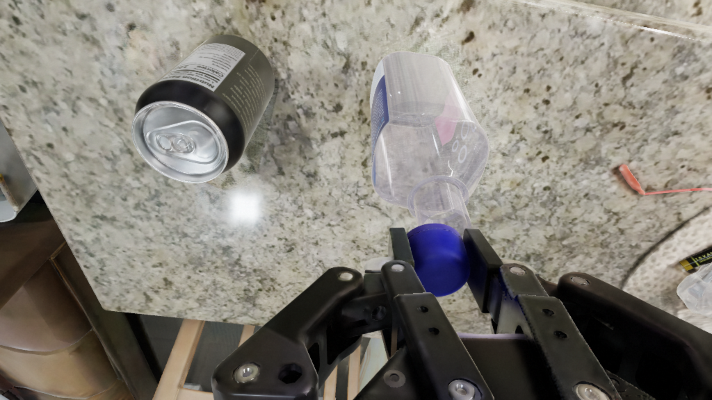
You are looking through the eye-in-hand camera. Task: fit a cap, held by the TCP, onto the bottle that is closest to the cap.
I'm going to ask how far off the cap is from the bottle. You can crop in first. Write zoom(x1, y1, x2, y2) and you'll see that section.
zoom(370, 140, 510, 280)
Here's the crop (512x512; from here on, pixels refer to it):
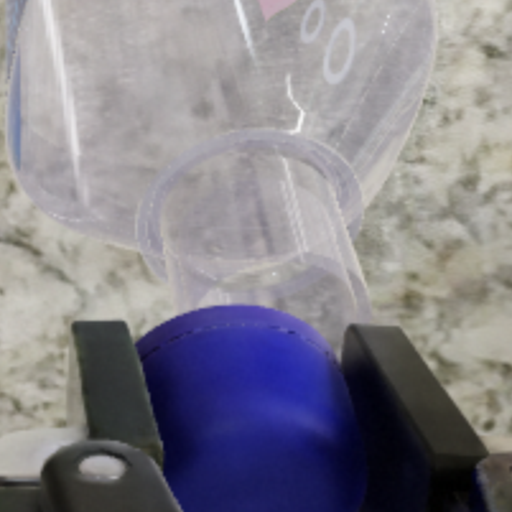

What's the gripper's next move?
Tilt the cap's back end 5 deg away from the camera, pivoting on its leading end. Shift the cap 8 mm right and 6 mm toward the camera. Then guide it straight on.
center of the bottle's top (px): (273, 323)
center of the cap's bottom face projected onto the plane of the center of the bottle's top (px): (218, 365)
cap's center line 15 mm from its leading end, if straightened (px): (241, 483)
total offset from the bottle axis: 10 mm
